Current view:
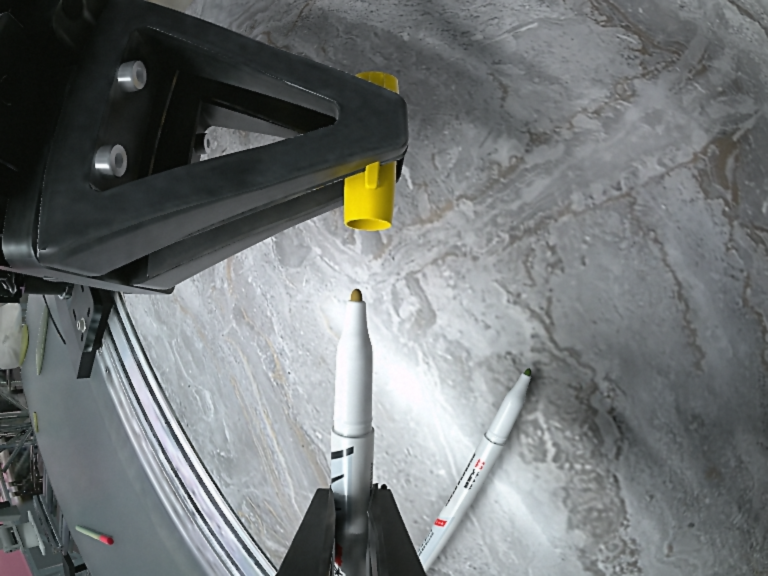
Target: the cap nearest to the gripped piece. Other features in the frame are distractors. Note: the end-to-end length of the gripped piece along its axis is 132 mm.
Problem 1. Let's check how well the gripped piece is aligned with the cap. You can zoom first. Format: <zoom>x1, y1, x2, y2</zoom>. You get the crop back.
<zoom>190, 120, 520, 450</zoom>
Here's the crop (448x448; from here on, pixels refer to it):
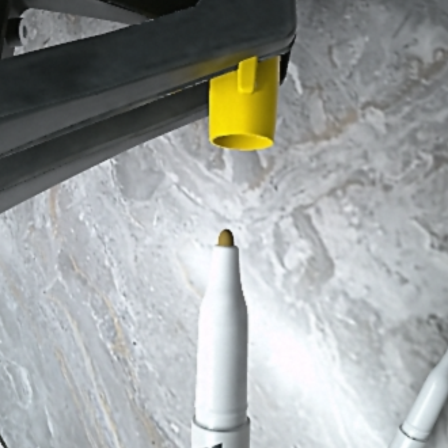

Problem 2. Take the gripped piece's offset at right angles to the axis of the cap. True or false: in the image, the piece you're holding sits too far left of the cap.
True

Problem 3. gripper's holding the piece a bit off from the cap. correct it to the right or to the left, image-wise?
to the right

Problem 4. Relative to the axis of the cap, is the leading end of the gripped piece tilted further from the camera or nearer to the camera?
Nearer

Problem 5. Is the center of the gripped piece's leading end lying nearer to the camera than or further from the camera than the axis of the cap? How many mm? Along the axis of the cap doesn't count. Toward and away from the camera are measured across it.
Nearer, 3 mm

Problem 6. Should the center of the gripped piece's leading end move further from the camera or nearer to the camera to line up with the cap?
Further

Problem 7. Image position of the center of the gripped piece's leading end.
[226, 228]

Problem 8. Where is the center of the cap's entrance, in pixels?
[241, 142]

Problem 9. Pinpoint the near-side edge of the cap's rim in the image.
[242, 134]

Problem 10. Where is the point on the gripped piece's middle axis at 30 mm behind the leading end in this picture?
[221, 406]

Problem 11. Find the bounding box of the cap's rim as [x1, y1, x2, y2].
[213, 134, 269, 149]

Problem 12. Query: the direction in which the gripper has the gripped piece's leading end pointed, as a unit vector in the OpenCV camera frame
[0.04, -1.00, -0.06]

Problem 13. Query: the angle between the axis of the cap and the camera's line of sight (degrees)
75°

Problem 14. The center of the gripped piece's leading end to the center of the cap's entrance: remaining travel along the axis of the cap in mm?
15 mm

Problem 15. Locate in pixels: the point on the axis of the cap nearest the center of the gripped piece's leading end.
[238, 231]

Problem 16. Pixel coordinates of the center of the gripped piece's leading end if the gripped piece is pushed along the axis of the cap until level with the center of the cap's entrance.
[230, 136]
